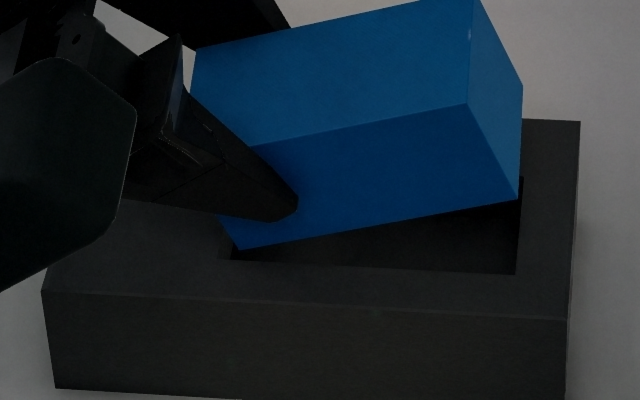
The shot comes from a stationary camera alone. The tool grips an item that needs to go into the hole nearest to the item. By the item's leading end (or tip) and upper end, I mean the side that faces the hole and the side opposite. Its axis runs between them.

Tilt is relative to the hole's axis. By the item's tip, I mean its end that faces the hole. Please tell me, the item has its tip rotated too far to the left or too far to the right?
Too far to the right.
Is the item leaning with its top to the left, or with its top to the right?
Top to the left
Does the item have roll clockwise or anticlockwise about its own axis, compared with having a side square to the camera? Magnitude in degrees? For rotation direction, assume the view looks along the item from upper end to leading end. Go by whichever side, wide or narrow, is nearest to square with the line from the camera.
clockwise, 27°
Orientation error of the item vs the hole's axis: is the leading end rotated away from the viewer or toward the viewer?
away
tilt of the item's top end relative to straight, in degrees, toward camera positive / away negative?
+8°
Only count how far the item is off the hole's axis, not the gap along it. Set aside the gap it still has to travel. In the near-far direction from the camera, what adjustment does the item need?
Move it farther from the camera.
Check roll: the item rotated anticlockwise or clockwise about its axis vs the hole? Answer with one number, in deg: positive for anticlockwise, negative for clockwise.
0
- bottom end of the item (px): (381, 168)
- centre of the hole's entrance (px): (372, 217)
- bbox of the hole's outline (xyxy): [216, 162, 524, 275]
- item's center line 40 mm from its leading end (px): (325, 74)
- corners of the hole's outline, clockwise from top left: (238, 162), (524, 176), (515, 275), (216, 259)
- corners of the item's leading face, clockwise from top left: (254, 139), (523, 85), (518, 199), (239, 251)
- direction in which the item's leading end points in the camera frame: [0.38, 0.61, 0.70]
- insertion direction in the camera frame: [0.04, 0.76, 0.65]
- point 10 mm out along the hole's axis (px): (371, 189)
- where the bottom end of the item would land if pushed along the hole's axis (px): (382, 223)
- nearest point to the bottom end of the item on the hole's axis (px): (370, 162)
